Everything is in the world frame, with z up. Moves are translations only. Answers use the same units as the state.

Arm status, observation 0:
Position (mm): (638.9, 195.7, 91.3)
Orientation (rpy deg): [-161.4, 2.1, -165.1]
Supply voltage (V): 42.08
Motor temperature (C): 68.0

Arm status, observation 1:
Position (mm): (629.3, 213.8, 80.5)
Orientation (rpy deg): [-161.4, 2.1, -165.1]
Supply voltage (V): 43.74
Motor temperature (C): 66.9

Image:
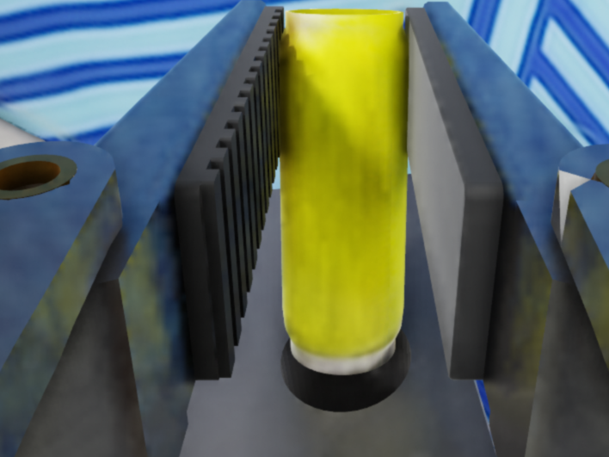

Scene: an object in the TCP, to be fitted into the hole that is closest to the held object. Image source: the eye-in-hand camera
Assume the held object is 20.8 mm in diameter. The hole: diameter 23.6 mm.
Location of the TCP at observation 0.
(638.9, 195.7, 91.3)
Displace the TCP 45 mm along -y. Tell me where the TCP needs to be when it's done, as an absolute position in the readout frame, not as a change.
(629.3, 168.8, 80.5)
